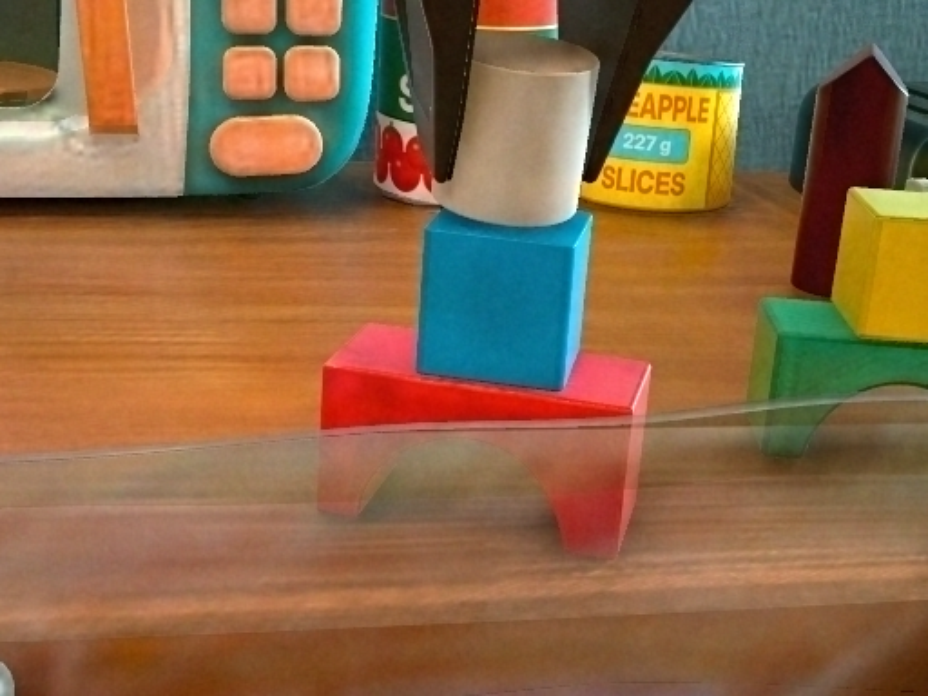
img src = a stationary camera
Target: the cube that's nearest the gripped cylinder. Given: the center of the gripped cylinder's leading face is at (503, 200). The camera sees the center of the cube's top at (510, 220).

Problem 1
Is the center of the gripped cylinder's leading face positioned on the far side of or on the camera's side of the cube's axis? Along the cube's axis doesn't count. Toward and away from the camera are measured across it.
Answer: Far side

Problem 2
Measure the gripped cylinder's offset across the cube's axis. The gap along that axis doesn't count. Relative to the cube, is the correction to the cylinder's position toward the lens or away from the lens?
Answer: Toward the lens

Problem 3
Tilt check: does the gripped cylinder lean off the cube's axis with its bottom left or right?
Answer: Left

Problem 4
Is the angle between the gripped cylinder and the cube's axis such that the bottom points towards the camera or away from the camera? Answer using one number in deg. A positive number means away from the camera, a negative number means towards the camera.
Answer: 7.3

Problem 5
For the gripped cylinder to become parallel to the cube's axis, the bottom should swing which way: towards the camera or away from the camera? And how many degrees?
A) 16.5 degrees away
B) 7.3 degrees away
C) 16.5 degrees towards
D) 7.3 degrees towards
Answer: D
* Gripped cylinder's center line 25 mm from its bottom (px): (520, 76)
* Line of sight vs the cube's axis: 76.7 degrees
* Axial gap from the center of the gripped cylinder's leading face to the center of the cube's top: 3.1 mm
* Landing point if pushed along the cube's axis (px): (502, 215)
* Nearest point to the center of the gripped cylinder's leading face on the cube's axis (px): (512, 204)
